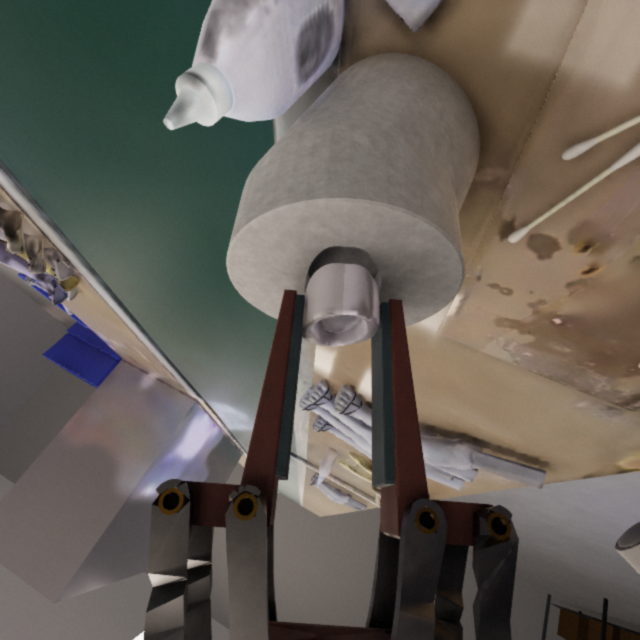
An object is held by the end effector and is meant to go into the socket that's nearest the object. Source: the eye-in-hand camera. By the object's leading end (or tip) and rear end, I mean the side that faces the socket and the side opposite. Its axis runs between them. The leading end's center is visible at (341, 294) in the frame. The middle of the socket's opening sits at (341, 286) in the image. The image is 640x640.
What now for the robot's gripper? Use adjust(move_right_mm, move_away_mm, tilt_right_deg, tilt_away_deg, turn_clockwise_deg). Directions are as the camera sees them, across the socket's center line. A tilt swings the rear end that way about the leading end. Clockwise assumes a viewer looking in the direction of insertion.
adjust(0.1, 0.1, -1, -6, 0)
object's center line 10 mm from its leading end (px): (339, 318)
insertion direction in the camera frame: [0.08, -0.89, 0.45]
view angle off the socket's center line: 57°
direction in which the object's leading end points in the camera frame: [0.07, -0.93, 0.36]
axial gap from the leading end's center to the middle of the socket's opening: 4 mm
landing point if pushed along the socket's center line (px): (341, 286)
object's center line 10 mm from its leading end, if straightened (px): (339, 317)
